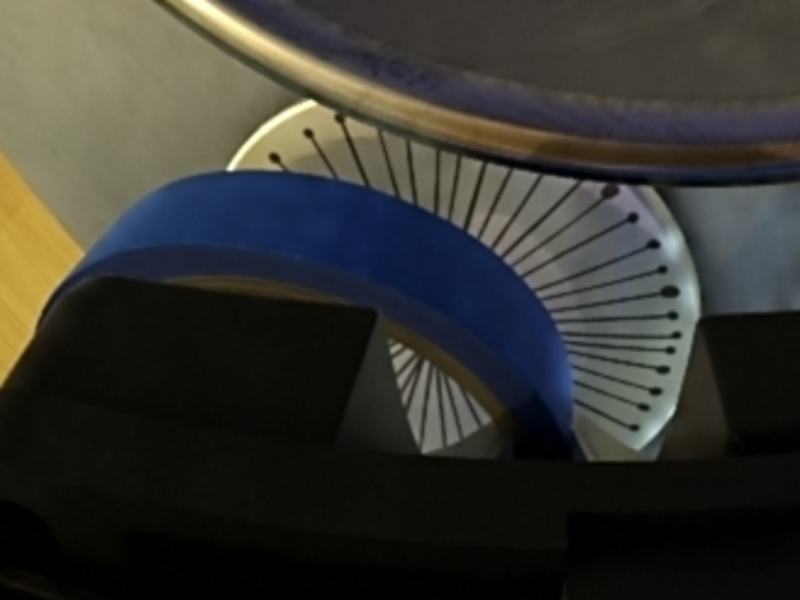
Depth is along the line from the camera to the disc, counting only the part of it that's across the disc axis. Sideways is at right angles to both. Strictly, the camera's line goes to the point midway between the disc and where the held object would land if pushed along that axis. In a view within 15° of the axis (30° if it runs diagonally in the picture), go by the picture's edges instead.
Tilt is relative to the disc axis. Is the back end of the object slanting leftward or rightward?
It slants rightward.

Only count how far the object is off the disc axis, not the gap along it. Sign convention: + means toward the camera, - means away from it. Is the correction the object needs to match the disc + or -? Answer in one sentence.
The correction is +.

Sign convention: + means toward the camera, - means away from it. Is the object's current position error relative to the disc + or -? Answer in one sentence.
The error is -.

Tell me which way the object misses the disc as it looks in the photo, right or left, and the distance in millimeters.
Left, 13.0 millimeters

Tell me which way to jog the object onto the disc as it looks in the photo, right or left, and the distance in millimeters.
Right, 13.0 millimeters

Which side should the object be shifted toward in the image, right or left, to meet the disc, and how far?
Right, 13.0 mm
